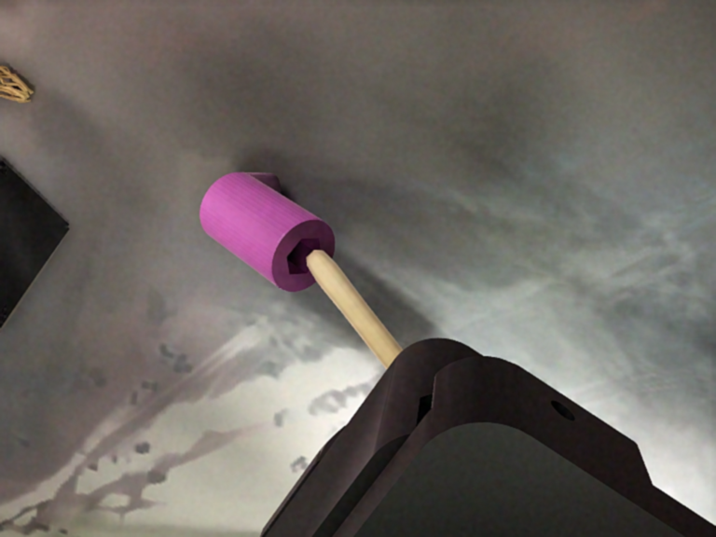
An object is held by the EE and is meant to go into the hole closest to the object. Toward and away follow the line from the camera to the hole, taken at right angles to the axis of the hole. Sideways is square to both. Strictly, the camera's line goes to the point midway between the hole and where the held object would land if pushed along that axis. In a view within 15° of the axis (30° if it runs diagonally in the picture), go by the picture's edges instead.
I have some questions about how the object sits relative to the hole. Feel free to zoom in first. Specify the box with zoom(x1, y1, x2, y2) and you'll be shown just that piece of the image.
zoom(280, 180, 460, 360)
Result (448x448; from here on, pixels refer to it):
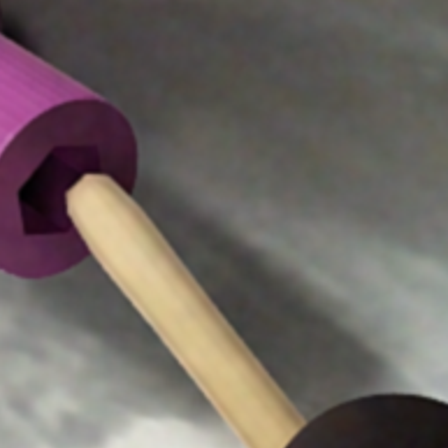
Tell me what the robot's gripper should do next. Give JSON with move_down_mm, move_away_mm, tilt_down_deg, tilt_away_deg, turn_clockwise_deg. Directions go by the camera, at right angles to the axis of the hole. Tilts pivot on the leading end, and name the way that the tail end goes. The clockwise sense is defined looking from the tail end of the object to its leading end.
{"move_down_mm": 1.6, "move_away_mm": -1.0, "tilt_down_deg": -13, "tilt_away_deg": 2, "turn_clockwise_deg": 0}
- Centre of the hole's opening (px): (61, 190)
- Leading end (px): (83, 187)
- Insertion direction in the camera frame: [-0.64, -0.42, 0.64]
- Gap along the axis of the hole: 1.5 mm
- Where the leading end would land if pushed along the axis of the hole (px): (74, 181)
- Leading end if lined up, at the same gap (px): (69, 195)
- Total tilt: 13 degrees
